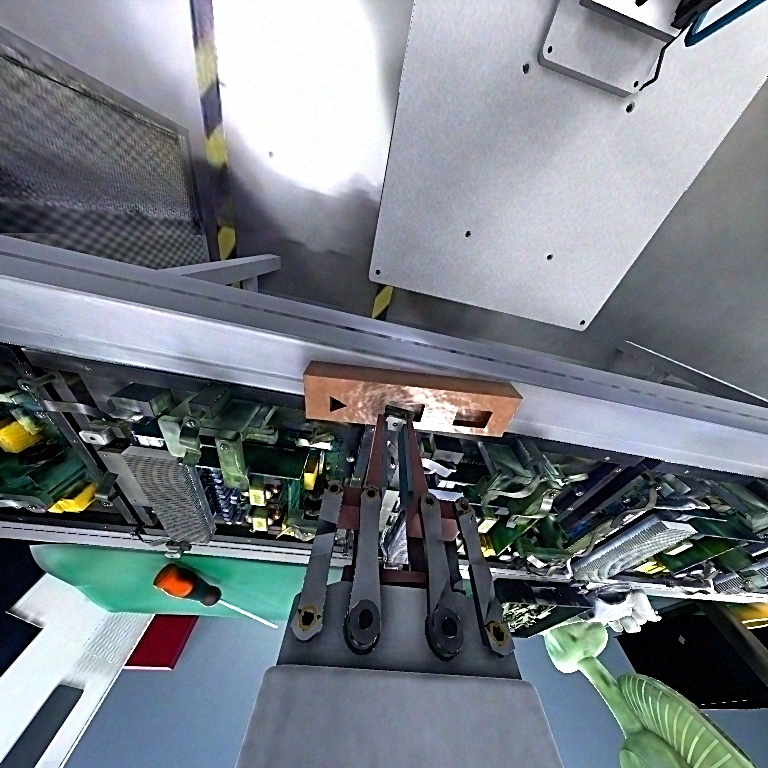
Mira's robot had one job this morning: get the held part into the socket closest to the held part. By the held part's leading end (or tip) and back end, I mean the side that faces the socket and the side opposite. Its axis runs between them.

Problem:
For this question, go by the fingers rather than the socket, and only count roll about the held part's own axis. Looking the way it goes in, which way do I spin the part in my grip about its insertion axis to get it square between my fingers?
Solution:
Counterclockwise
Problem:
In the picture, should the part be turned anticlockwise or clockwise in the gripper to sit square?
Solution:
anticlockwise
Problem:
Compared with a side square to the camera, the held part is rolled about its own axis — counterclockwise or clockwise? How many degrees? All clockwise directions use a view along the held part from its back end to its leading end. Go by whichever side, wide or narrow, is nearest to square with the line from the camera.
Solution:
22° clockwise
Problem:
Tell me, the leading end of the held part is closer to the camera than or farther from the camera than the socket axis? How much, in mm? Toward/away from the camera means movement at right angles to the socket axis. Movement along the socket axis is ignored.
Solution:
1.0 mm closer
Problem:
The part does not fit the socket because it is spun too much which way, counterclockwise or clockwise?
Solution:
clockwise
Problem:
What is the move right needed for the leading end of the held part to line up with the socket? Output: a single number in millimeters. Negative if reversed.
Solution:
6.3
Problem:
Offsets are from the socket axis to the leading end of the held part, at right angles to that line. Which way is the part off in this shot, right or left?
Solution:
It's off to the left.
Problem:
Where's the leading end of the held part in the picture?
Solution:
(397, 414)
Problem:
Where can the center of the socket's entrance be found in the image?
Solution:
(405, 411)
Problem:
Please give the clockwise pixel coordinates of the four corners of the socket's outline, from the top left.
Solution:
(389, 400), (425, 404), (420, 422), (386, 418)
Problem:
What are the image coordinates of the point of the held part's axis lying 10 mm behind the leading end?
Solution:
(398, 422)
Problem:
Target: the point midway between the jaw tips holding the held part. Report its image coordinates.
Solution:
(392, 429)
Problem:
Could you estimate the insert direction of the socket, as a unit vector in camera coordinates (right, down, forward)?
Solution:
[0.00, -0.54, 0.84]
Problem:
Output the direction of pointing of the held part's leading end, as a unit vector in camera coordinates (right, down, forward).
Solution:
[0.01, -0.49, 0.87]
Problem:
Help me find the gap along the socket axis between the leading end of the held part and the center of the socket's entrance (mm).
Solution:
3.4
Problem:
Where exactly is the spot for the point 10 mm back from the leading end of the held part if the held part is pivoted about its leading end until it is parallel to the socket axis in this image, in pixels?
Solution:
(398, 422)
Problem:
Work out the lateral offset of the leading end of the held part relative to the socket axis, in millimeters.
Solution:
6.3
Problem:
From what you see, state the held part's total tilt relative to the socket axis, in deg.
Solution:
4
